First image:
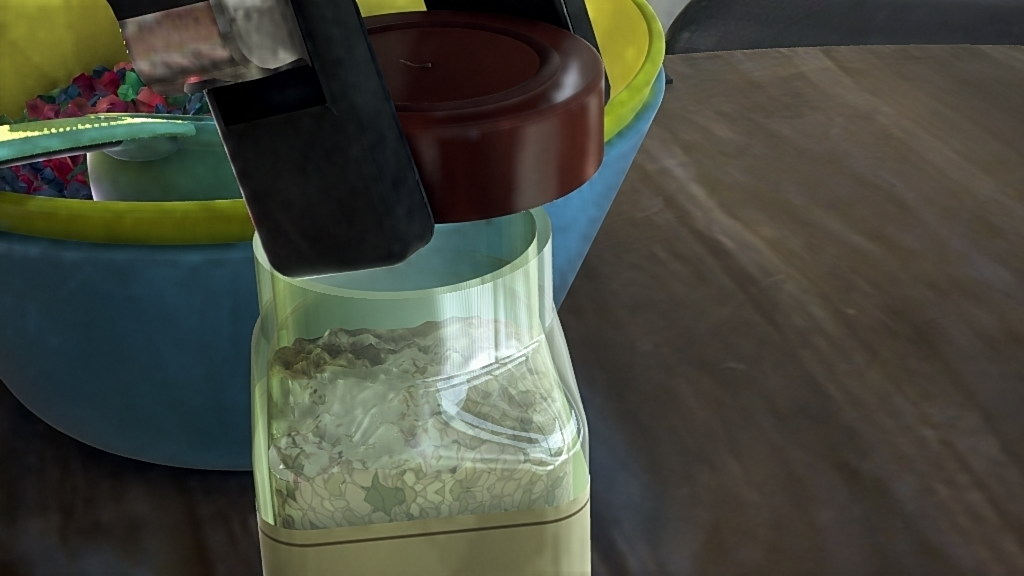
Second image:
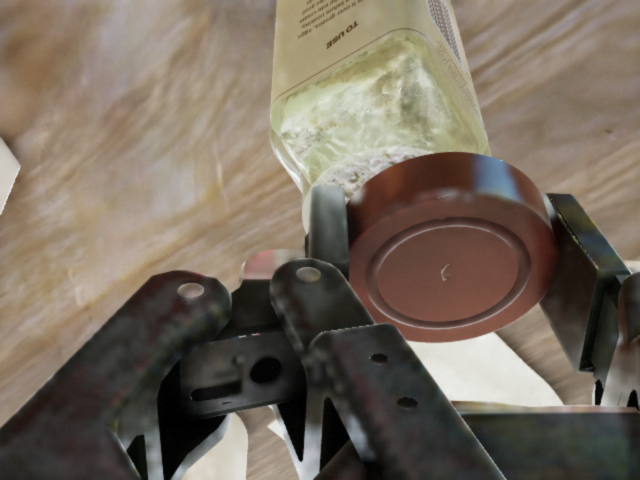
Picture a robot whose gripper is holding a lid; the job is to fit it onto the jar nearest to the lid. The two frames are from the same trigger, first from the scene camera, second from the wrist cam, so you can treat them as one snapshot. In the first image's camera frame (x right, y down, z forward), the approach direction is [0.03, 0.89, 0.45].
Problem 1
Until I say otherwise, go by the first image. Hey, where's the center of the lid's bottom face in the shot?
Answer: (433, 153)
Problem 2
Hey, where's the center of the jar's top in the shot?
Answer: (402, 231)
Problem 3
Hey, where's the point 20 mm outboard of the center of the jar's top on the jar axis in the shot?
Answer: (393, 84)
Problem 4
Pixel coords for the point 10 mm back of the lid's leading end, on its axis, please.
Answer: (429, 81)
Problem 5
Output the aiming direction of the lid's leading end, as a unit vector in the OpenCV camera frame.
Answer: [0.02, 0.89, 0.46]
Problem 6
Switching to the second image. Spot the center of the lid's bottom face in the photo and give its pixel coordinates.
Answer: (440, 233)
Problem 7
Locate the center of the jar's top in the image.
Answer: (389, 215)
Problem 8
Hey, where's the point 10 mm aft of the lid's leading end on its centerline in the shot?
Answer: (445, 268)
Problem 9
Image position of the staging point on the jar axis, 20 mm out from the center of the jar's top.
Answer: (396, 283)
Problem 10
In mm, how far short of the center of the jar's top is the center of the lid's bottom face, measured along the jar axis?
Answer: 6.7 mm
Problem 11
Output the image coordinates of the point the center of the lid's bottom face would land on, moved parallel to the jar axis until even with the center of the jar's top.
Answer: (436, 212)
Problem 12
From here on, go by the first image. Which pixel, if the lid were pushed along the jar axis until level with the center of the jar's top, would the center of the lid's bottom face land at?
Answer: (435, 200)
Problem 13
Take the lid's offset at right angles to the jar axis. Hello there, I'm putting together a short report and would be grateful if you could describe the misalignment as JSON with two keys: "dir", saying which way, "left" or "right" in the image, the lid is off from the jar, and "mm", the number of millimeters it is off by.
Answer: {"dir": "right", "mm": 4.5}
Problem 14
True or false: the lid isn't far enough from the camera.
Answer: False
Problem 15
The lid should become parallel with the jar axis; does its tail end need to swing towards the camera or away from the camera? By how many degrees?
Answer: 0°
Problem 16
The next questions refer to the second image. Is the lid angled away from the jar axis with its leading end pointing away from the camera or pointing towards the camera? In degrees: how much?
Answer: 0°
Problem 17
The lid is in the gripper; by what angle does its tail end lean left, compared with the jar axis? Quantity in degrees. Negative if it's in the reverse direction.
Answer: 0
